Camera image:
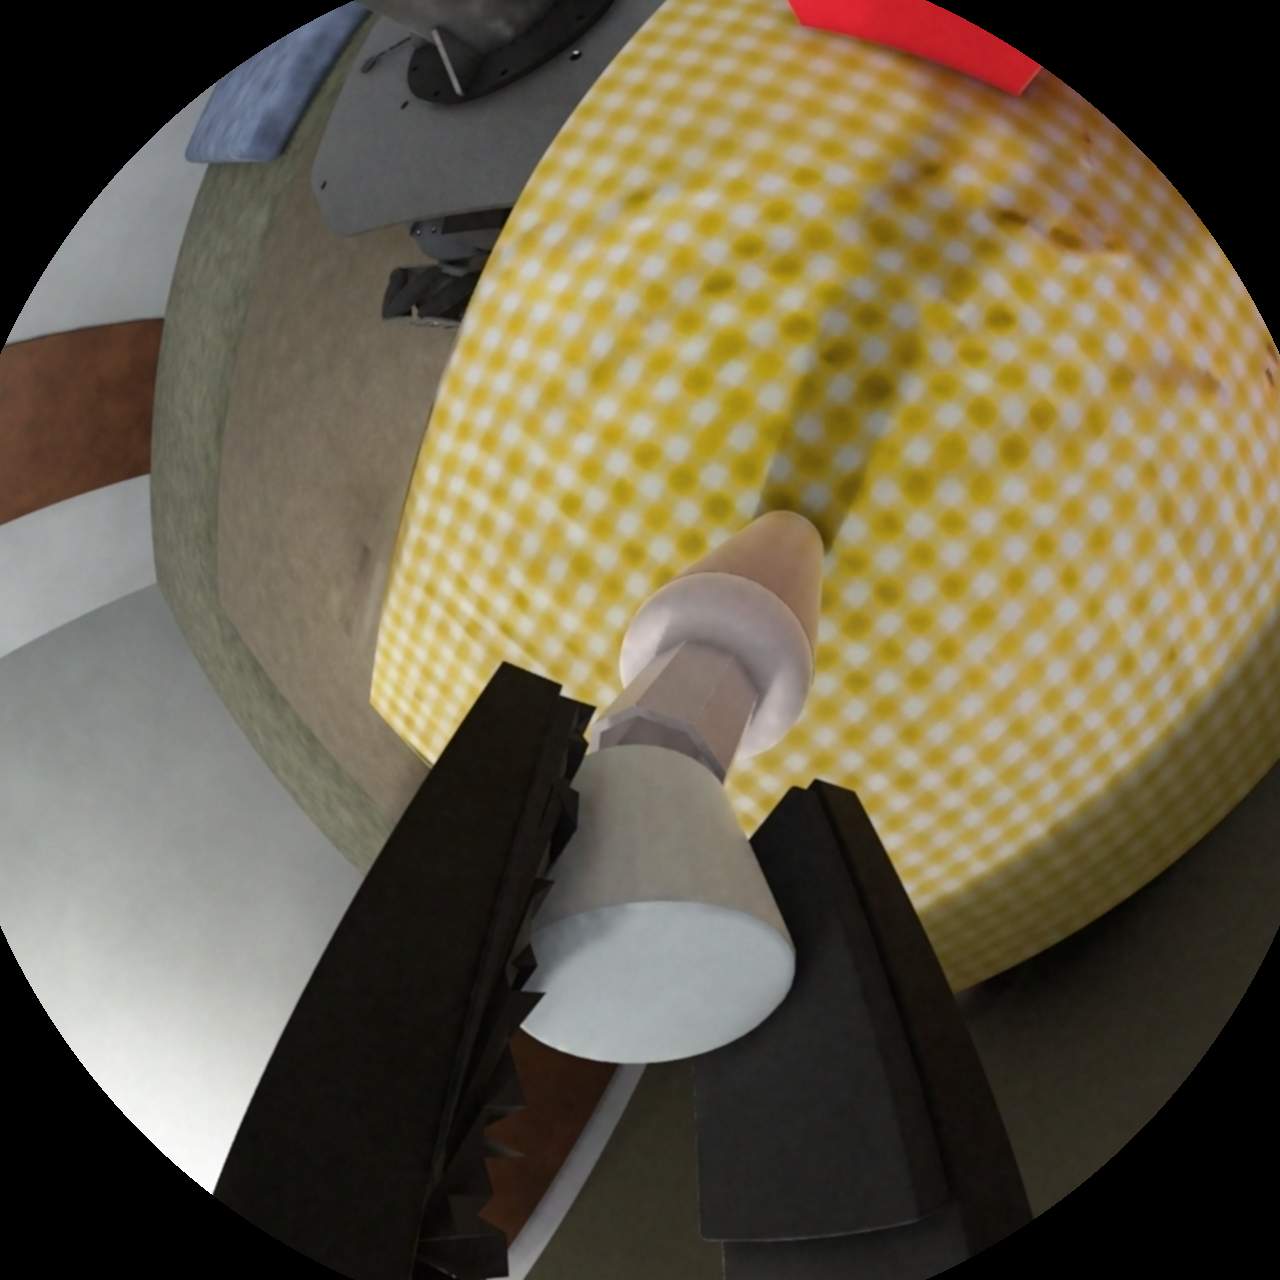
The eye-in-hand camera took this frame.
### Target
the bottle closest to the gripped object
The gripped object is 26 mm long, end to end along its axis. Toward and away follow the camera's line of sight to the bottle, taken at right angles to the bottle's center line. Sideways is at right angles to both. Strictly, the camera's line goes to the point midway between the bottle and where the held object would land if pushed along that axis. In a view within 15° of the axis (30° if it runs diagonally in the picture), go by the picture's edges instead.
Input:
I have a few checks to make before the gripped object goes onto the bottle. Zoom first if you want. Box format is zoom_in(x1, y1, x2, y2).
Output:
zoom_in(340, 540, 860, 1060)
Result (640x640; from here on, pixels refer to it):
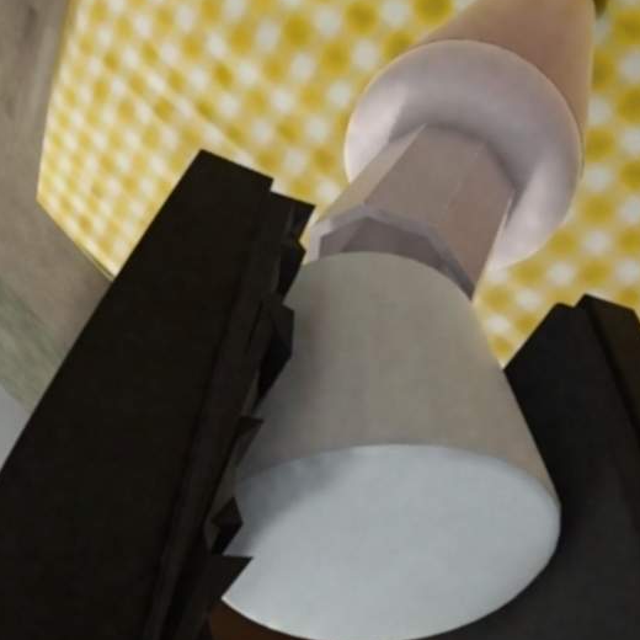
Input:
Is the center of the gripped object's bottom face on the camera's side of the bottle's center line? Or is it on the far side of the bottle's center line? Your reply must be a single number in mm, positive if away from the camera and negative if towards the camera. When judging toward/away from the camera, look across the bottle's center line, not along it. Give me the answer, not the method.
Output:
3.0
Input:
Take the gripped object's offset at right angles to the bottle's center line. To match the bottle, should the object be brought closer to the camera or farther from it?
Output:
Closer
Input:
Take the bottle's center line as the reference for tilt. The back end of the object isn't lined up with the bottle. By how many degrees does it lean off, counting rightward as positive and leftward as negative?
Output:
+19°
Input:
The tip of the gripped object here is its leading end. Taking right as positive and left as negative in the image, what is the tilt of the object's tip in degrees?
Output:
-19°
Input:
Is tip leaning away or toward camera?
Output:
away
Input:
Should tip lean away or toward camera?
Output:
toward
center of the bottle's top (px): (383, 286)
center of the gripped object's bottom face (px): (360, 361)
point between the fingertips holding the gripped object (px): (374, 357)
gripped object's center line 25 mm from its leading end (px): (379, 559)
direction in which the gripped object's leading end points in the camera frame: [-0.06, -0.22, 0.97]
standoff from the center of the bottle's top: 8.4 mm
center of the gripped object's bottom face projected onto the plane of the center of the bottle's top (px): (390, 311)
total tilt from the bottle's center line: 28 deg
